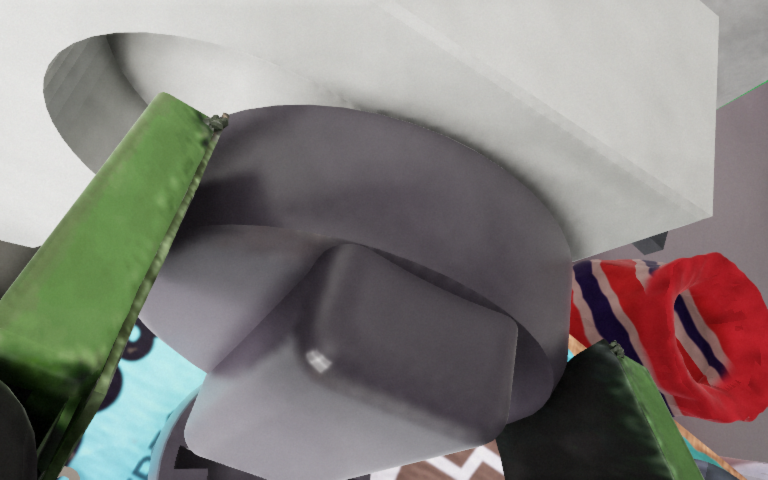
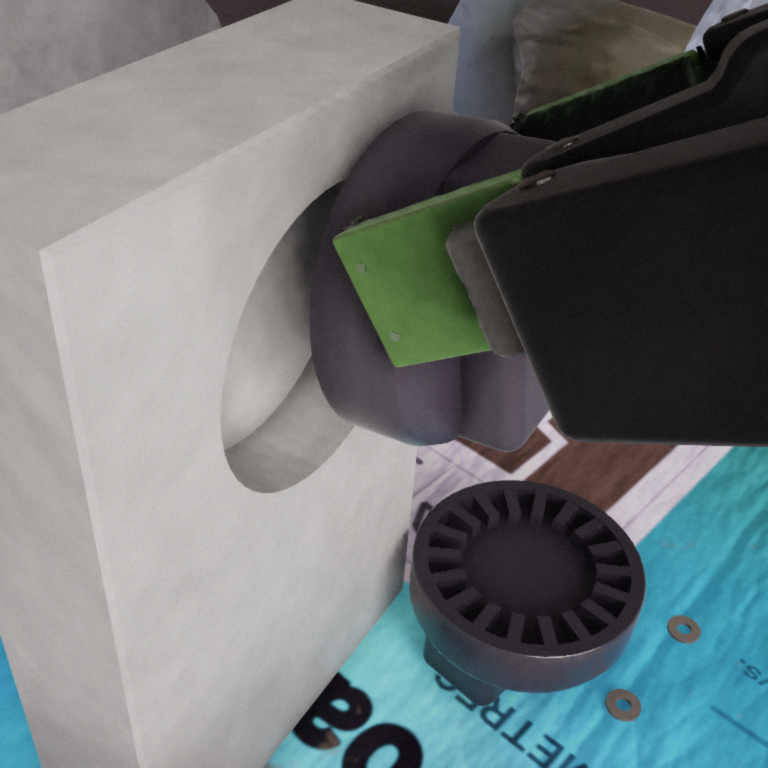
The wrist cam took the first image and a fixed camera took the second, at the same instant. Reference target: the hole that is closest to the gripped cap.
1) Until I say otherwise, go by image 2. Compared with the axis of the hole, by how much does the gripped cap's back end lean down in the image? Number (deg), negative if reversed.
-5
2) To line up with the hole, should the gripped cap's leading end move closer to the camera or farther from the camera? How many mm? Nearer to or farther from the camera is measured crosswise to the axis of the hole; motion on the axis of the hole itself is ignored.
Closer, 10 mm
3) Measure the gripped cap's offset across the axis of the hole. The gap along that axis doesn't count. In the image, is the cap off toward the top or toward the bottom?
Top
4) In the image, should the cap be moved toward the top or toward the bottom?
Bottom
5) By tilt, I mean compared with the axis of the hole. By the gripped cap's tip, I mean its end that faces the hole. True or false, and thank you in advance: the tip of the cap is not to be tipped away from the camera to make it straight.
True
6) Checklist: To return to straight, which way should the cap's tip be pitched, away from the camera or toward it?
The tip should be pitched 6° toward the camera.
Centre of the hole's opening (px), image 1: (250, 188)
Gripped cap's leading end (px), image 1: (361, 256)
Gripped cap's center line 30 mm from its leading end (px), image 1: (304, 451)
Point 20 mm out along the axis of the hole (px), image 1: (201, 305)
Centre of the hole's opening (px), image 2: (328, 339)
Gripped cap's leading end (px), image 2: (404, 273)
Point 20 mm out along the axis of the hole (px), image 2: (419, 377)
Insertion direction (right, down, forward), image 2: [-0.85, -0.36, 0.38]
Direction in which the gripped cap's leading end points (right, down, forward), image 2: [-0.83, -0.27, 0.48]
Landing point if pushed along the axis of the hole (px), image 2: (381, 265)
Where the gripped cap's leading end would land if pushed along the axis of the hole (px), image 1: (370, 225)
